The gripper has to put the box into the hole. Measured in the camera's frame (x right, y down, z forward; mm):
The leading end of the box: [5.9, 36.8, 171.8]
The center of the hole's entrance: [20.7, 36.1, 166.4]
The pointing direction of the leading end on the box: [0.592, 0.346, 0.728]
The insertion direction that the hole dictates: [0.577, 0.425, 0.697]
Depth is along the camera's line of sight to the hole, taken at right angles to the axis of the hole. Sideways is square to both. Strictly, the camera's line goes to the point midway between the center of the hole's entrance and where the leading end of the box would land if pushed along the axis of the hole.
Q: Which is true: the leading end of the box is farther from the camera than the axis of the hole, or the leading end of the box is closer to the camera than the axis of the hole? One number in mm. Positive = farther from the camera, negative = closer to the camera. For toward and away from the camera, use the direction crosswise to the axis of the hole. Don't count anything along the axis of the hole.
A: 13.6
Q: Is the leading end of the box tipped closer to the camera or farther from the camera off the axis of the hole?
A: Farther
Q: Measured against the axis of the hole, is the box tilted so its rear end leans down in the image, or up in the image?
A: Down
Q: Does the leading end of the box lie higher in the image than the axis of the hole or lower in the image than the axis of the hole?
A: Lower
